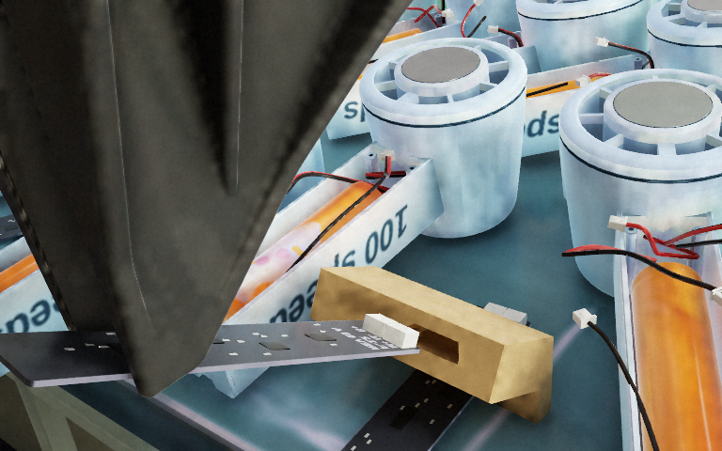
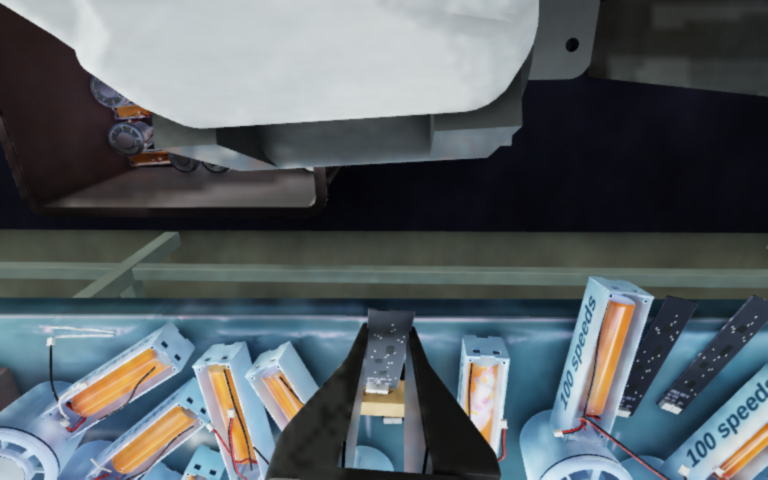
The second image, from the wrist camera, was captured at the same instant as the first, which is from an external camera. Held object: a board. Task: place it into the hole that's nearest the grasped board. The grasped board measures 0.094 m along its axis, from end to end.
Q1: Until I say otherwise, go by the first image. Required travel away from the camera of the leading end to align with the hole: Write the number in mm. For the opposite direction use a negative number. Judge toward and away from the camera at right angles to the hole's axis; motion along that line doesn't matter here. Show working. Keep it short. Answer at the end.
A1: The first image: leading end at (392, 328), hole at (426, 339)
The second image: leading end at (380, 389), hole at (378, 392)
Let g be the gap along the axis, d the offset away from the first image's camera, and s the offset downward in the first image
s ≈ -3.8 mm
In the first image it looks 7.6 mm out along the axis: 0.56 g + 0.83 d + 0.01 s = 7.6
In the second image it looks 1.5 mm across the axis (right is positive): 0.95 d - 0.3 s = 1.5
Solving: g = 13.1 mm, d = 0.4 mm
Final answer: -0.4

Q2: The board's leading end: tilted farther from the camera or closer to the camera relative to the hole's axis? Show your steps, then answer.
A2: If it were straight, the board would be seen about 36° from end-on
It's seen about 40° from end-on
Its rear end leans 40 - 36 = 4° farther from the camera, so its leading end points closer to the camera
Final answer: closer
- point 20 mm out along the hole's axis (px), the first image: (378, 346)
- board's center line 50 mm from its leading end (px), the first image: (227, 337)
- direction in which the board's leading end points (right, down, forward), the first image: [0.67, 0.06, 0.74]
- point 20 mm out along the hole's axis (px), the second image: (377, 380)
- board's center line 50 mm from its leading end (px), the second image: (385, 356)
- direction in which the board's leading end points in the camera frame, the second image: [-0.06, 0.61, 0.79]
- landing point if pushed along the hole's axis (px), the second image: (381, 397)
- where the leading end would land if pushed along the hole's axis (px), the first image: (423, 325)

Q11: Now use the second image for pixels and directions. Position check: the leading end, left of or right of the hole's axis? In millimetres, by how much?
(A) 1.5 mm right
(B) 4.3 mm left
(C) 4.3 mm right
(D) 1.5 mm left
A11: A

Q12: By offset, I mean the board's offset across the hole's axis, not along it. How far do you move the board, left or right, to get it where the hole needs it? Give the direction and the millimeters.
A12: 1.5 mm left
